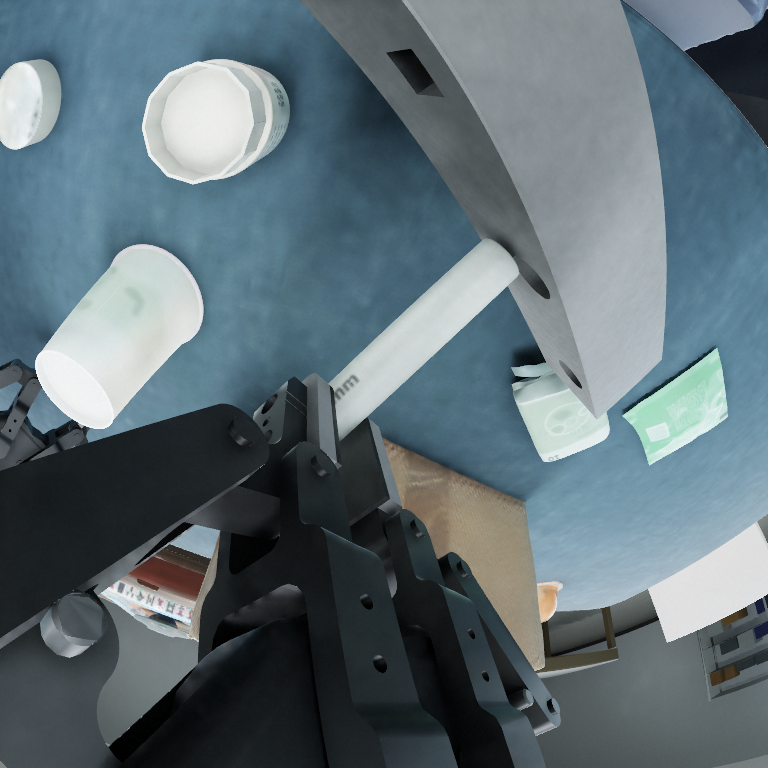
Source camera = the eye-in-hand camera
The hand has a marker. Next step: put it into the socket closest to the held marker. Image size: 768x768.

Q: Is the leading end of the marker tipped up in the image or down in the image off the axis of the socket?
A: Up

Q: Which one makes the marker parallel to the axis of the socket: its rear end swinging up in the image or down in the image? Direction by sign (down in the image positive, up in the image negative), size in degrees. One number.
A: -2

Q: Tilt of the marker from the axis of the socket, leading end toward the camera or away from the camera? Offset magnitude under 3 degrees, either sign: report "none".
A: Away

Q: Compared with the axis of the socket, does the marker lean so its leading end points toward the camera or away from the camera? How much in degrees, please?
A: 7 degrees away

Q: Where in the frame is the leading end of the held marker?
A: [501, 256]

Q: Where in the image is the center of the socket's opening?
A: [531, 277]

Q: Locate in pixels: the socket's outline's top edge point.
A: [513, 256]

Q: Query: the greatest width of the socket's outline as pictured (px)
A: 55

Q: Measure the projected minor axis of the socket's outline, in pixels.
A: 13

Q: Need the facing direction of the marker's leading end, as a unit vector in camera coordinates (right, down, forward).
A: [0.73, -0.68, -0.11]

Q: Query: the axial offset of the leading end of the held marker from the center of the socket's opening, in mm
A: 3

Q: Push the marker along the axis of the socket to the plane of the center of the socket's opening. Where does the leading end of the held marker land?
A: [508, 250]
